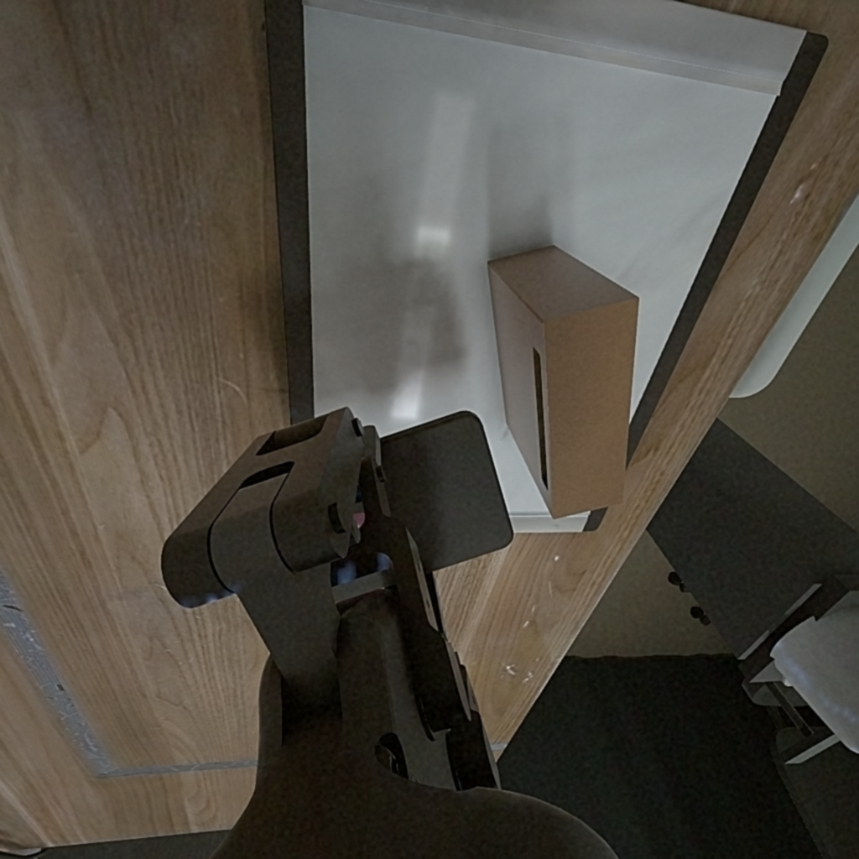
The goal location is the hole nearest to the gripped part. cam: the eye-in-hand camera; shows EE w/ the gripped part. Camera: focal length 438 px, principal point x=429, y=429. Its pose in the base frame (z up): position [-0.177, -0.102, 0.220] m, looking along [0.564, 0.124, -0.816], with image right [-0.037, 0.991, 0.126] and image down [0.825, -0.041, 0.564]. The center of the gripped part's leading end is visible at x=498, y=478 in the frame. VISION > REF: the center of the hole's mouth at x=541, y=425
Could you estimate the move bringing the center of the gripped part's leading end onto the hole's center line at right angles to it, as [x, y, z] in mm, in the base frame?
[-15.2, -3.7, -7.5]

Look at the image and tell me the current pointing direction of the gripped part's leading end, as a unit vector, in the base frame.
[-0.31, 0.95, -0.05]

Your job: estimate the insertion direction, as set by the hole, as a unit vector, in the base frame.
[-0.24, 0.97, 0.00]

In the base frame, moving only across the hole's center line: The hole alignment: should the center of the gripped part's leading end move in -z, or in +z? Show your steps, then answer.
Move down in the image ≈ -16.7 mm, along [0.73, 0.18, 0.65]
Move away from the camera ≈ -4.5 mm, along [0.64, 0.15, -0.76]
z: -16.7 × 0.65 + -4.5 × -0.76 = -7.4 mm
Answer: -z

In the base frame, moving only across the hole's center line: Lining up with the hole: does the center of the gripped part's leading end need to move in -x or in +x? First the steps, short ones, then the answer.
Move down in the image ≈ -16.7 mm, along [0.73, 0.18, 0.65]
Move away from the camera ≈ -4.5 mm, along [0.64, 0.15, -0.76]
x: -16.7 × 0.73 + -4.5 × 0.64 = -15.1 mm
Answer: -x

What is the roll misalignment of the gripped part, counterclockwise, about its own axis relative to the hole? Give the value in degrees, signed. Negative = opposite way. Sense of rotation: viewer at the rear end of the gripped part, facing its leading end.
12

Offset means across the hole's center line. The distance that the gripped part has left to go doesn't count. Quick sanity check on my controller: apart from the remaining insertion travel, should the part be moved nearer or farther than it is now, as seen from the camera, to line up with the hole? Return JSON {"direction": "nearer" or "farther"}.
{"direction": "nearer"}

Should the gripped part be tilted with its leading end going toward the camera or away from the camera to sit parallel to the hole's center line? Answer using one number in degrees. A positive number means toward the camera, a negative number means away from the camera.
-1

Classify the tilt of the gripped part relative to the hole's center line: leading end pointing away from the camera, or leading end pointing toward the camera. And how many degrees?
Toward, 1°

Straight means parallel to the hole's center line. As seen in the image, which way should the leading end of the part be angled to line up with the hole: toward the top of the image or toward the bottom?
bottom

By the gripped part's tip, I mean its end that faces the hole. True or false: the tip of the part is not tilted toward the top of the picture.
False

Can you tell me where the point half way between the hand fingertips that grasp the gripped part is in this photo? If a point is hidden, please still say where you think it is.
x=382, y=514

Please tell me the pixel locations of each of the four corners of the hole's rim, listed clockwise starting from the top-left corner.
x=532, y=345, x=540, y=355, x=548, y=492, x=541, y=479

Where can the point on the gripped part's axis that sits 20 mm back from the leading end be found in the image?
x=451, y=494

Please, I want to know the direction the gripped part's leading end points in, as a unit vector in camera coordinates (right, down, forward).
[0.95, -0.32, -0.02]

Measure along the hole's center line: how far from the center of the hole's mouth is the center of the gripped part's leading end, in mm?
21.5 mm

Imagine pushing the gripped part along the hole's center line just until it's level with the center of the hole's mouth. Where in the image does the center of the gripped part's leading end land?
x=549, y=466
